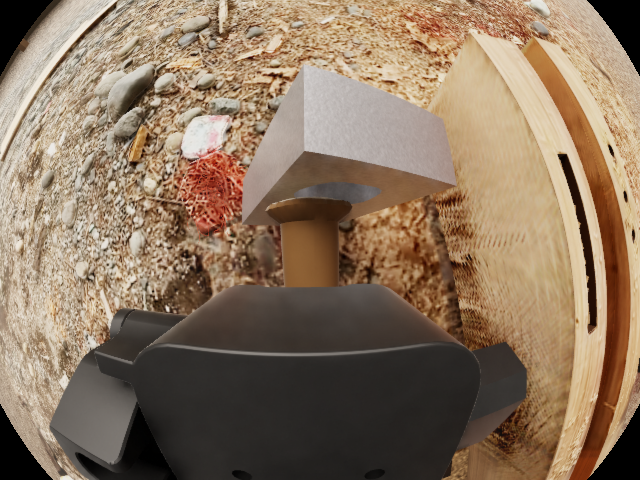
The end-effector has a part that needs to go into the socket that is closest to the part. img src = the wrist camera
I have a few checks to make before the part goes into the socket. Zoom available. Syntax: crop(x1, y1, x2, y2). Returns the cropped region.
crop(180, 90, 430, 340)
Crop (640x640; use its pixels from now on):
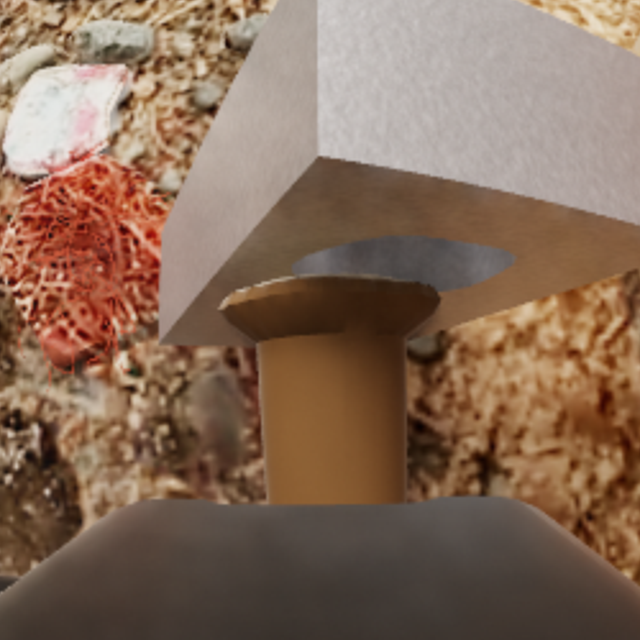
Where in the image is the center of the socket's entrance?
(403, 270)
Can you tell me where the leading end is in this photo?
(329, 283)
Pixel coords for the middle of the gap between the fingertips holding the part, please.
(331, 566)
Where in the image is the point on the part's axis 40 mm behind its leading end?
(335, 447)
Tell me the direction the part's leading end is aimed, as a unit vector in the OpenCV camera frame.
[-0.04, -1.00, 0.04]
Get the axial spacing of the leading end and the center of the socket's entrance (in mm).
2.7 mm
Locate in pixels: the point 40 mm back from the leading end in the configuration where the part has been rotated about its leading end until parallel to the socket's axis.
(334, 447)
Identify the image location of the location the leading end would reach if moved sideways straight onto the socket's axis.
(404, 281)
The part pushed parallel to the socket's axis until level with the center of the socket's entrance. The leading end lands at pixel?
(329, 272)
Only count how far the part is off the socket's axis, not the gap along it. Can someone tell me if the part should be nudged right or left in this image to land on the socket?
It should be nudged right.
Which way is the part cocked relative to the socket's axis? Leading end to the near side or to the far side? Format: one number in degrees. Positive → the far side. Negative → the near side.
-3
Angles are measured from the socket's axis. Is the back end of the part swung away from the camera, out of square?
Yes
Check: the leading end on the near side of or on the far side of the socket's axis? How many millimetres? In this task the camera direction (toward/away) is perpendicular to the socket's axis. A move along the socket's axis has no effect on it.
Hard to tell from this view: somewhere between 6.0 mm to the near side and 5.0 mm to the far side. A closer look or another angle would help.
